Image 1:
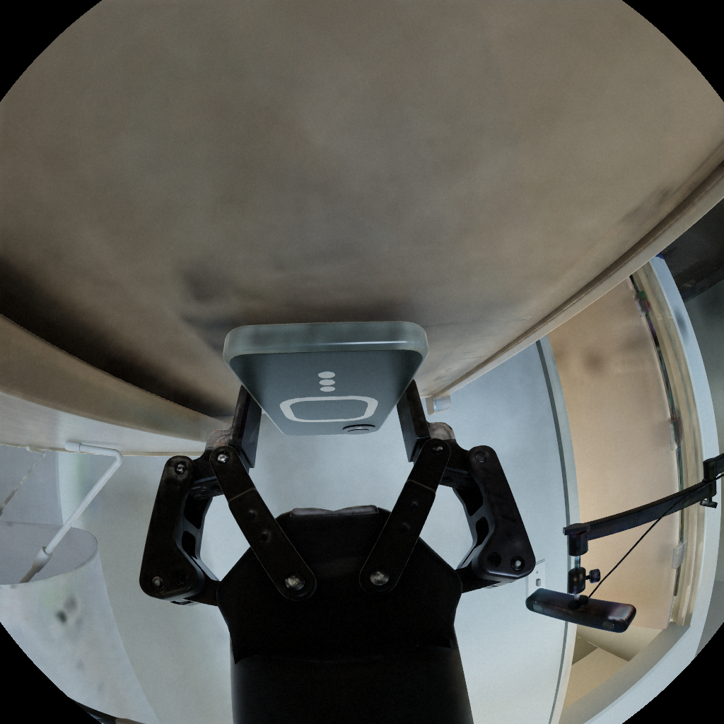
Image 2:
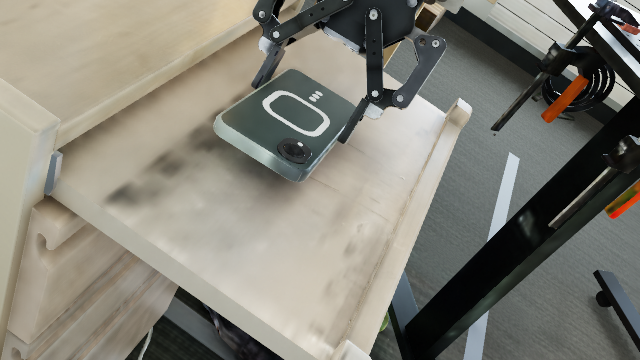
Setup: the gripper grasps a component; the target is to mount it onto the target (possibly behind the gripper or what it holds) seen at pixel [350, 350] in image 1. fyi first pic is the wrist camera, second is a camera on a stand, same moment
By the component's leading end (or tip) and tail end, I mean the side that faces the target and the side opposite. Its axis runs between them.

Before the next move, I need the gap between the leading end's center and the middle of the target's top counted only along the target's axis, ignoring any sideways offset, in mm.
15.1
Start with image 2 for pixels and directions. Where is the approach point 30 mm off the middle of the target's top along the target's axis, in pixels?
(323, 107)
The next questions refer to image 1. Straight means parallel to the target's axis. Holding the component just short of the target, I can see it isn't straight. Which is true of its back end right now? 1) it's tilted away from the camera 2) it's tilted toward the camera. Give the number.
2
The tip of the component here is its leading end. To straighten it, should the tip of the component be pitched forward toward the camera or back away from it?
The tip should be pitched forward toward the camera.
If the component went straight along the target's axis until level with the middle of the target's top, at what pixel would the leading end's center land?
(326, 365)
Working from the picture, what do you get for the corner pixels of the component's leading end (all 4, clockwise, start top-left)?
(218, 324), (431, 318), (377, 419), (283, 422)
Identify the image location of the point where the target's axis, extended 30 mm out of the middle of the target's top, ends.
(357, 410)
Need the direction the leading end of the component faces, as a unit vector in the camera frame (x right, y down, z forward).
[-0.07, -0.91, 0.41]
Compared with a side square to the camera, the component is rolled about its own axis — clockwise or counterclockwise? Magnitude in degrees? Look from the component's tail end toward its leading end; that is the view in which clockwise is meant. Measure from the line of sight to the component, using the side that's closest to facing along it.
1° counterclockwise
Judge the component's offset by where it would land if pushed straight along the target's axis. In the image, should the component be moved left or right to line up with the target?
Right
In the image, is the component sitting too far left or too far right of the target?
Left
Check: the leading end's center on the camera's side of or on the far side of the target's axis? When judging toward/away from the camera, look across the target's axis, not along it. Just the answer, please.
Far side
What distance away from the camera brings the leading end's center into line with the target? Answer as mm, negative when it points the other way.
-20.1
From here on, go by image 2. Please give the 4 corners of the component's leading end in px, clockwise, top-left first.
(206, 130), (286, 75), (357, 118), (299, 188)
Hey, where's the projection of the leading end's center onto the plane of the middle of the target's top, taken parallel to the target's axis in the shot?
(284, 137)
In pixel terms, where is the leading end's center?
(292, 123)
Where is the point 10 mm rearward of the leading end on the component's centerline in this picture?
(297, 113)
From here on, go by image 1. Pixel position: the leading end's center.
(328, 391)
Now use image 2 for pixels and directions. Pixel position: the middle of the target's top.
(307, 135)
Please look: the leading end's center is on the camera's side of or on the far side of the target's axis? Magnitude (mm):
18.9 mm to the camera's side
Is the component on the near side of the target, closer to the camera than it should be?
Yes
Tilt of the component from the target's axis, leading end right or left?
Right
